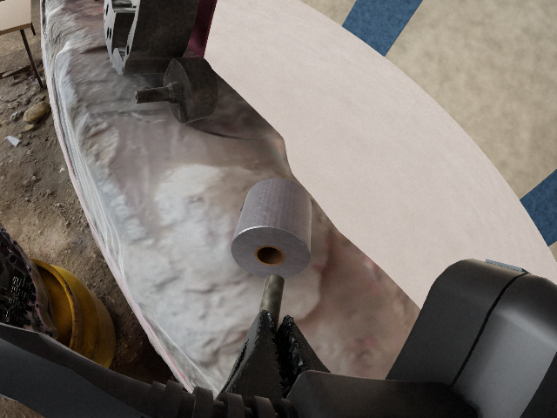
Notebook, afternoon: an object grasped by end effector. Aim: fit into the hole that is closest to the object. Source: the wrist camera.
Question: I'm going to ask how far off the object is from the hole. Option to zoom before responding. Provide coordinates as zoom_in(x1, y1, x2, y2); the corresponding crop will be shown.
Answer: zoom_in(230, 220, 330, 320)
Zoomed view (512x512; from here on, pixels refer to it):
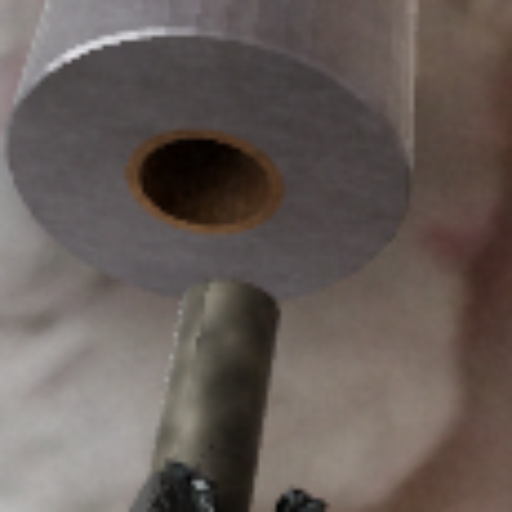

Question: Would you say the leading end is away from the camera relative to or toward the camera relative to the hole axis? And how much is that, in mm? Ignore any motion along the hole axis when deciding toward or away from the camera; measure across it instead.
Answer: 2.3 mm away

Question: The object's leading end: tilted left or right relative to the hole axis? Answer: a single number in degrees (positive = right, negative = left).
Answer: 1

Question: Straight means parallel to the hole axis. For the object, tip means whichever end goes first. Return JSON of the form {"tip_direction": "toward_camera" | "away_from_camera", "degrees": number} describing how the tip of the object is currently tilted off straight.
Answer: {"tip_direction": "toward_camera", "degrees": 4}

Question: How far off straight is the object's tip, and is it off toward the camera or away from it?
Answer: 4°, toward the camera
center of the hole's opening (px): x=204, y=183
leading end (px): x=232, y=303
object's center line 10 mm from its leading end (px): x=218, y=381
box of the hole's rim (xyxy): [139, 138, 270, 226]
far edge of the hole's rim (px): x=199, y=225
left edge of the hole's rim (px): x=139, y=173
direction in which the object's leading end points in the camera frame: [0.14, -0.68, 0.72]
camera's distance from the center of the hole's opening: 16.2 cm
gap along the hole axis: 14.4 mm
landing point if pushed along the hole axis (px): x=246, y=203
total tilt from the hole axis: 4°
